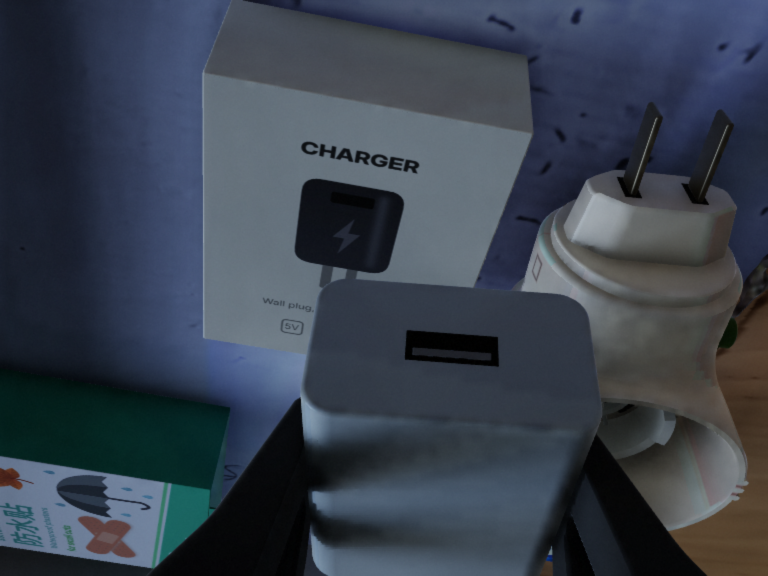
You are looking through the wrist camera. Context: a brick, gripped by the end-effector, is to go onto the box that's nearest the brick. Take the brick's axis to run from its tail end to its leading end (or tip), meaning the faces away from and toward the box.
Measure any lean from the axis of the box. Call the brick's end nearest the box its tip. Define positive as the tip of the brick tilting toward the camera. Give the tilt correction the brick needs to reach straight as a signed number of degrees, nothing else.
3
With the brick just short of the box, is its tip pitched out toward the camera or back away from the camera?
Back away from the camera
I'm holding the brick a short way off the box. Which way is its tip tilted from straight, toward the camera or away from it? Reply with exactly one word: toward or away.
away
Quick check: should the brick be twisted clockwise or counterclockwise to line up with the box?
clockwise
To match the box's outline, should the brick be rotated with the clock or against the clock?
with
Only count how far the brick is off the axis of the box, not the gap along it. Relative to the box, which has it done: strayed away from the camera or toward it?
toward
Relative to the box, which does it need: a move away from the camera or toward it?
away
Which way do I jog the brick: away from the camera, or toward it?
away
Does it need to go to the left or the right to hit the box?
left
